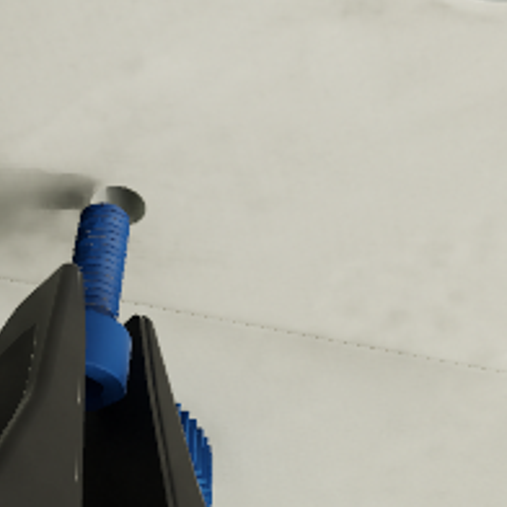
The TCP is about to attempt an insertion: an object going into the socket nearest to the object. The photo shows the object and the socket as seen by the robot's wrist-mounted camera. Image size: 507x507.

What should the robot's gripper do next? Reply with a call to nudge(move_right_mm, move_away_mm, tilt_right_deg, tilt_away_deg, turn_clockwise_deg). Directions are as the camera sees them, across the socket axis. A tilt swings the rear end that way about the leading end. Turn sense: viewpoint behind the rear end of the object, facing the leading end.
nudge(1.8, 3.0, -1, -6, 0)
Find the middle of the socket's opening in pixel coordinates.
(118, 207)
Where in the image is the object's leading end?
(105, 219)
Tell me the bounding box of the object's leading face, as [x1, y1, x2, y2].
[79, 202, 130, 235]
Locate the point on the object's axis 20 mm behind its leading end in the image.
(87, 331)
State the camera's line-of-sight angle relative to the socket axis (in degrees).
45°
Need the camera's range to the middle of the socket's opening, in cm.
16.0 cm
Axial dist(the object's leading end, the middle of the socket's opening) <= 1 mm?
no
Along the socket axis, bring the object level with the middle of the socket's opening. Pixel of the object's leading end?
(110, 192)
